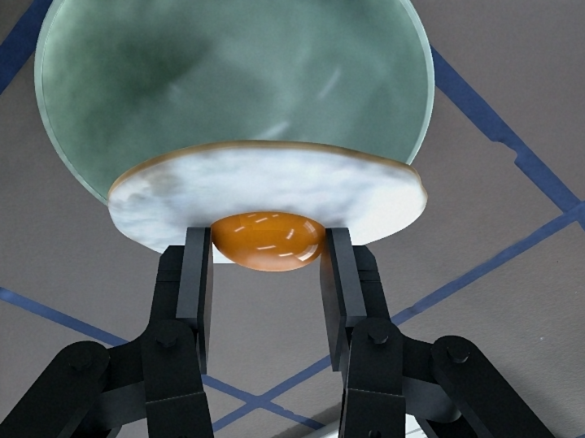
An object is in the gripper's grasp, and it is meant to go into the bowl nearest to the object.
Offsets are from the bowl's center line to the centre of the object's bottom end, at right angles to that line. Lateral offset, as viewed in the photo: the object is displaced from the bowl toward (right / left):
Right
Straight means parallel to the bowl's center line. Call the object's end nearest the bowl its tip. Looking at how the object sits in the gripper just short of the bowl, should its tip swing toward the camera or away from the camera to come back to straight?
Its tip should swing 27° away from the camera.
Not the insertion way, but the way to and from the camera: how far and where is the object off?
16.7 mm too far from the camera
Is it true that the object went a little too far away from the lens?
Yes
